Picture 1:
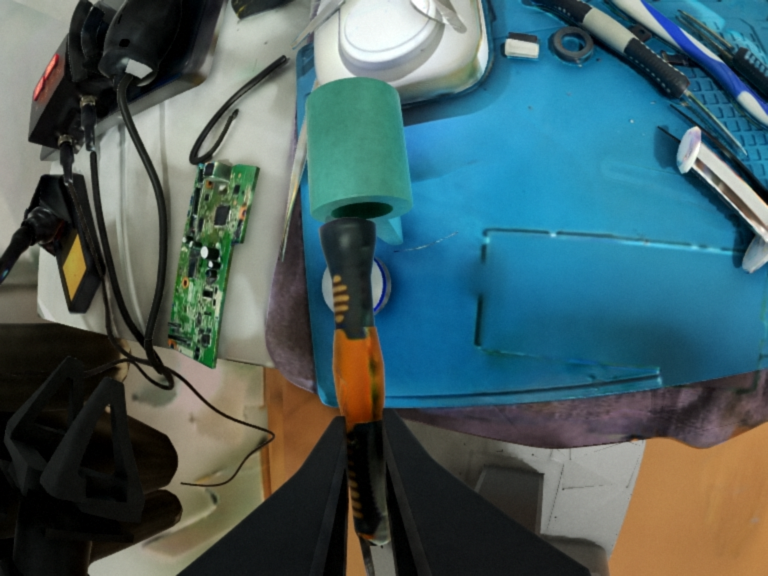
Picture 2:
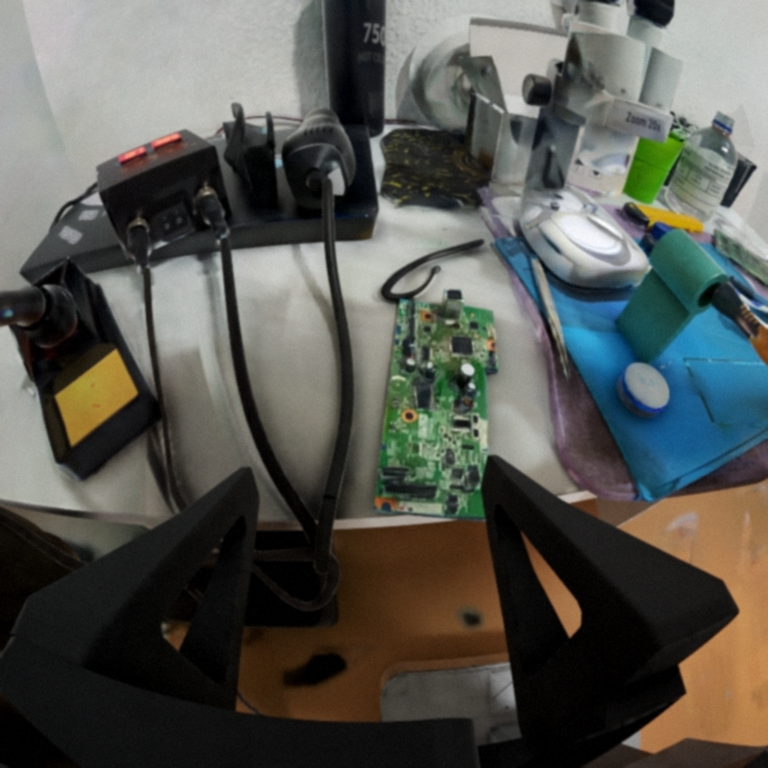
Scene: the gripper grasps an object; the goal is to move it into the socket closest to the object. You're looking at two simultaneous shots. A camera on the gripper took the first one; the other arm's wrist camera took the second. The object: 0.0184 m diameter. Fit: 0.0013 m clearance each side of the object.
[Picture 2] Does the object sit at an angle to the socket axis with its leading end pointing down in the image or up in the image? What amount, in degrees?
4.6 degrees down

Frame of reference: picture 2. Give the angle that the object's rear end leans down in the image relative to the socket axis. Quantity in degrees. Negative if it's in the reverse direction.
-4.6

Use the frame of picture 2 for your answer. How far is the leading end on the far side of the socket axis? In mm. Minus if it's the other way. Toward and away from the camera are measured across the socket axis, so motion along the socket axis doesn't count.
-5.0

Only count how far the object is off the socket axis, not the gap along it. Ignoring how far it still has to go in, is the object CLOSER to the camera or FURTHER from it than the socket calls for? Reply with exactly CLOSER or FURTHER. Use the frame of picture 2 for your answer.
CLOSER
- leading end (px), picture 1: (347, 222)
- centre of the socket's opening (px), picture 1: (362, 211)
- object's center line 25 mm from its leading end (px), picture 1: (353, 300)
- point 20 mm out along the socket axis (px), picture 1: (367, 271)
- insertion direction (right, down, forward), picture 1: [-0.10, -0.99, 0.08]
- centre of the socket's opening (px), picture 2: (709, 295)
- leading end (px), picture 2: (718, 292)
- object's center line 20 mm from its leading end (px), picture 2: (740, 315)
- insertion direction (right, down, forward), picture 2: [-0.21, -0.80, 0.57]
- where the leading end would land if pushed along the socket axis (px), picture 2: (713, 286)
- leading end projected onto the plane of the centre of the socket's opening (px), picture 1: (346, 208)
